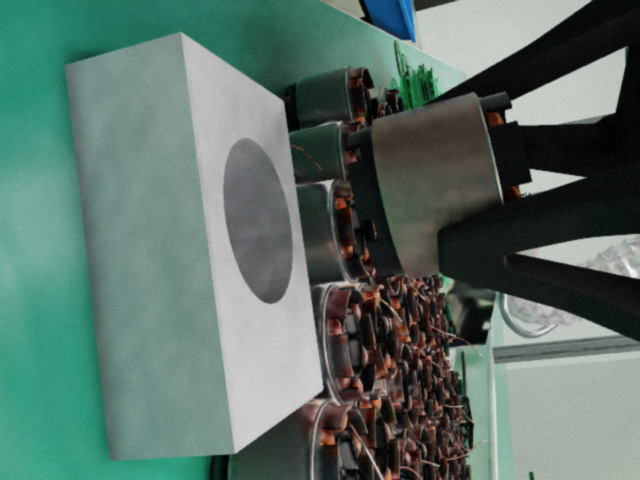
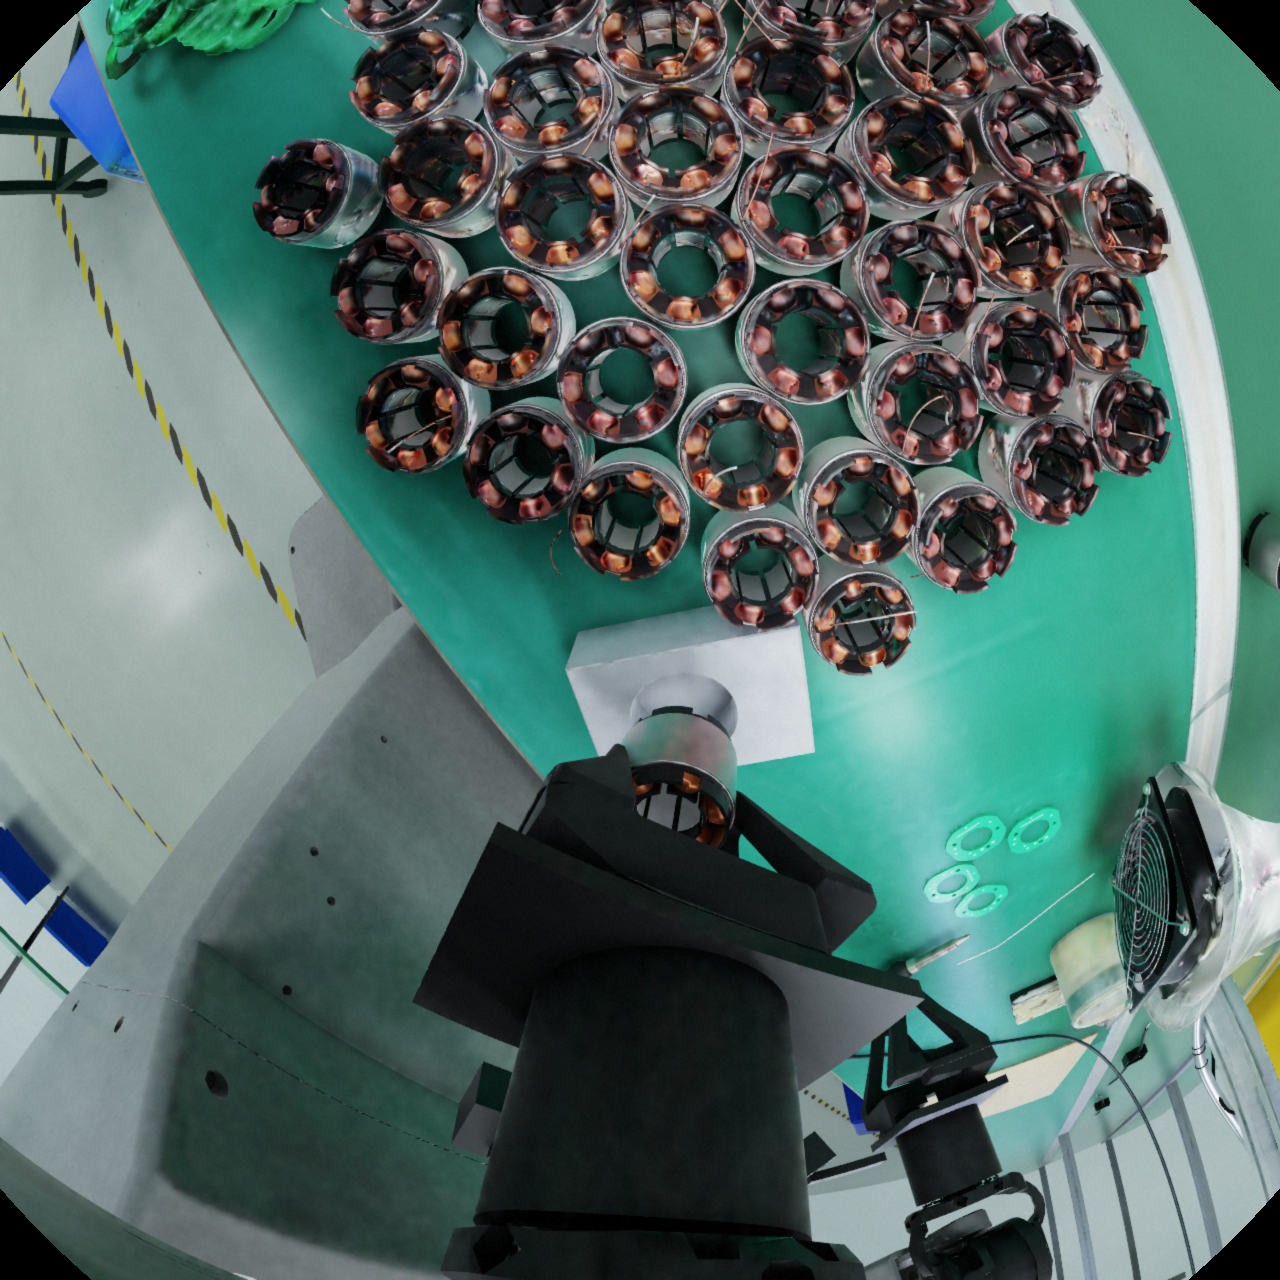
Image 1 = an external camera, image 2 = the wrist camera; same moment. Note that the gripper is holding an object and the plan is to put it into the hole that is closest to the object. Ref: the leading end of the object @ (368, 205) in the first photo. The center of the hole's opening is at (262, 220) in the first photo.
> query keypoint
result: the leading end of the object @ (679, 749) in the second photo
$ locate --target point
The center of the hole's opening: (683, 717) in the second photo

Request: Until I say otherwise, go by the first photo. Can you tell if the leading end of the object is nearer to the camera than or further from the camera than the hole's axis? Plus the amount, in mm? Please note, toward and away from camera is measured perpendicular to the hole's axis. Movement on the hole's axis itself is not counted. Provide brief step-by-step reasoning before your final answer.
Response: The first photo: leading end at (368, 205), hole at (262, 220)
The second photo: leading end at (679, 749), hole at (683, 717)
Let g be the gap along the axis, d the offset away from the first photo's camera, and s the offset downward in the first photo
s ≈ 1.0 mm
In the first photo it looks 29.3 mm out along the axis: 0.93 g + 0.37 d = 29.3
In the second photo it looks 12.3 mm out along the axis: 0.6 g - 0.75 d - 0.28 s = 12.3
Solving: g = 29.0 mm, d = 6.4 mm
Answer: Further, 6.4 mm

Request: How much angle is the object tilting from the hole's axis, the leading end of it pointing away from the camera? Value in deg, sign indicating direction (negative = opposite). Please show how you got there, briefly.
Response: If it were straight, the object would be seen about 78° from end-on
It's seen about 81° from end-on
Its back end leans 81 - 78 = 3° further from the camera, so its leading end points nearer to the camera
Answer: -3

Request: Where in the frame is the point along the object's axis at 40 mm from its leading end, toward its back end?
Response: (517, 170)

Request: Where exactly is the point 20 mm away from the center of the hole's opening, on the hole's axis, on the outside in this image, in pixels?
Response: (330, 208)

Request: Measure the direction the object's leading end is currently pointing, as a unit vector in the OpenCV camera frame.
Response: [-0.95, 0.21, 0.24]

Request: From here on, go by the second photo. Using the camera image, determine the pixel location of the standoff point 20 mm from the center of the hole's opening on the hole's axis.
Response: (683, 747)

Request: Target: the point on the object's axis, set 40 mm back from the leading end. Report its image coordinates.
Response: (667, 823)

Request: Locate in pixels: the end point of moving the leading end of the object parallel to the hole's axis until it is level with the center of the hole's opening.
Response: (681, 705)

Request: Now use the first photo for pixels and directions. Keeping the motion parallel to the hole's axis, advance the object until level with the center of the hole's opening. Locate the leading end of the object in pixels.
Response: (271, 222)

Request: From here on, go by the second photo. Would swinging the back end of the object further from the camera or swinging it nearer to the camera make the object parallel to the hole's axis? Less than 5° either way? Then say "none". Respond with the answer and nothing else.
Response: none

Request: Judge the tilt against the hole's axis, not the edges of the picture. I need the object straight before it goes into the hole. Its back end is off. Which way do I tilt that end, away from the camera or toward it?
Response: Away from the camera.

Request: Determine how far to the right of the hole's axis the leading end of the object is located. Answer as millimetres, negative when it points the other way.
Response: -1.3
